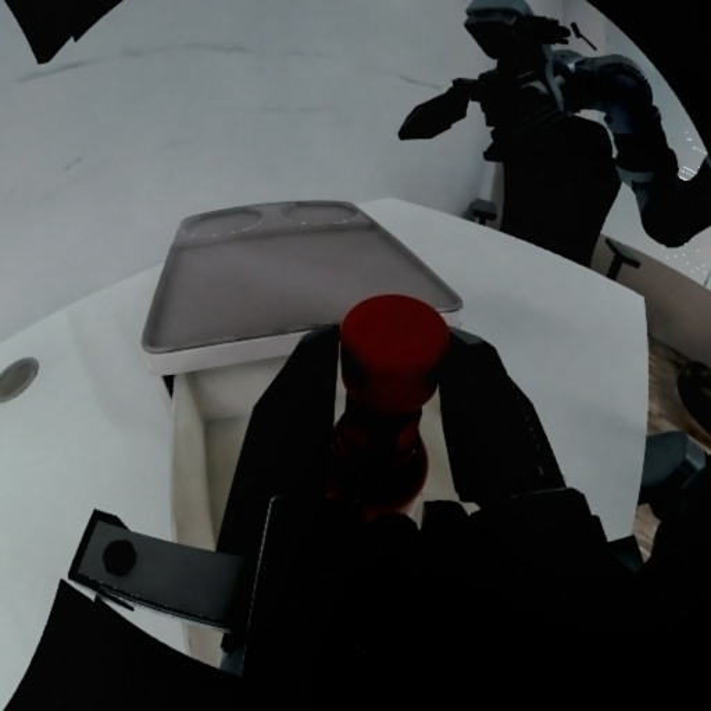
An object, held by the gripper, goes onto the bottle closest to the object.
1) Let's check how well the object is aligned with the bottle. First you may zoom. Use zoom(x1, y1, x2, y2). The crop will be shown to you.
zoom(290, 270, 490, 470)
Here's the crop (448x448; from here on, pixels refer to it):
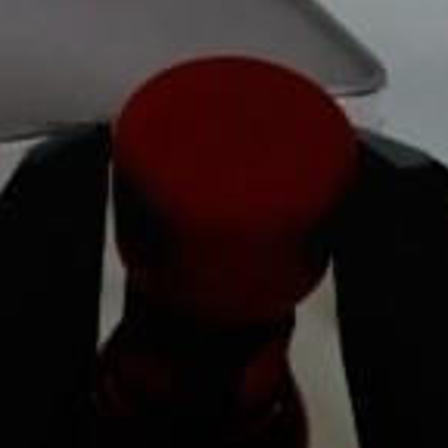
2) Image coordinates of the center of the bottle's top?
(210, 290)
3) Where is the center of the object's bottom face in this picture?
(224, 231)
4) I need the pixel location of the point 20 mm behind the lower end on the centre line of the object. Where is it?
(238, 128)
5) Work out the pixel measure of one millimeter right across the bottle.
7.3
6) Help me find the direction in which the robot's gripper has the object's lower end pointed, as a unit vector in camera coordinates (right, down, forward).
[-0.01, 0.65, 0.76]
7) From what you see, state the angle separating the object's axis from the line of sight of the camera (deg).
38°
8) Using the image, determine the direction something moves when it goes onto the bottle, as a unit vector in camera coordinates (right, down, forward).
[-0.06, 0.77, 0.63]
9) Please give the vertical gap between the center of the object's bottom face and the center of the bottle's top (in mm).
6 mm
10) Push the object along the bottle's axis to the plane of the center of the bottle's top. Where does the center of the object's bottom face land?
(219, 260)
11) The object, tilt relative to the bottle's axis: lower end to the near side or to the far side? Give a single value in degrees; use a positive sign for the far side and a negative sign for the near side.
+11
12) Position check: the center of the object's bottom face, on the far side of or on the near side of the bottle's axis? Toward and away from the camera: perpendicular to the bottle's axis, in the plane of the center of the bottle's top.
Far side
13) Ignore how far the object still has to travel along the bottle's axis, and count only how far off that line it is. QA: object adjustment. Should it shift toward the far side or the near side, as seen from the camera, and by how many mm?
Near side, 6 mm
